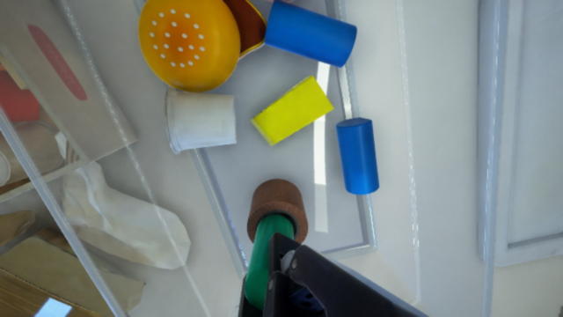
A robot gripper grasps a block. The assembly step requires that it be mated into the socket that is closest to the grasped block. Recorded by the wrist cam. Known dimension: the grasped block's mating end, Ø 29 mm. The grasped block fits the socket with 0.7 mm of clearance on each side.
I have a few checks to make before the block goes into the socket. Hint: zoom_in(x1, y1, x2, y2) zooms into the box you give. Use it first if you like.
zoom_in(230, 160, 330, 260)
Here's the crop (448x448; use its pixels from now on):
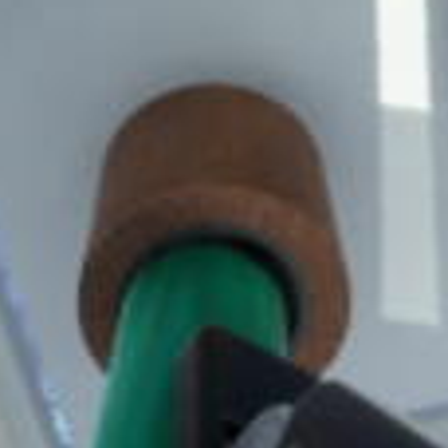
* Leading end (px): (203, 318)
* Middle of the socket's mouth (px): (214, 309)
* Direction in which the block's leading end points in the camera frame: [0.03, -0.24, 0.97]
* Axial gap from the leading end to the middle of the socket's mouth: 2.9 mm
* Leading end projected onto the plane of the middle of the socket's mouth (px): (203, 308)
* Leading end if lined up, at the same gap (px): (215, 319)
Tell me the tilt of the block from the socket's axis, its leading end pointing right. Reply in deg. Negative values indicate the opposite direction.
3
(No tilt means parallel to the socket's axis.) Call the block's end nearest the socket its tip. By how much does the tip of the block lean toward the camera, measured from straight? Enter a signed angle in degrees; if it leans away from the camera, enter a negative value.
-4°
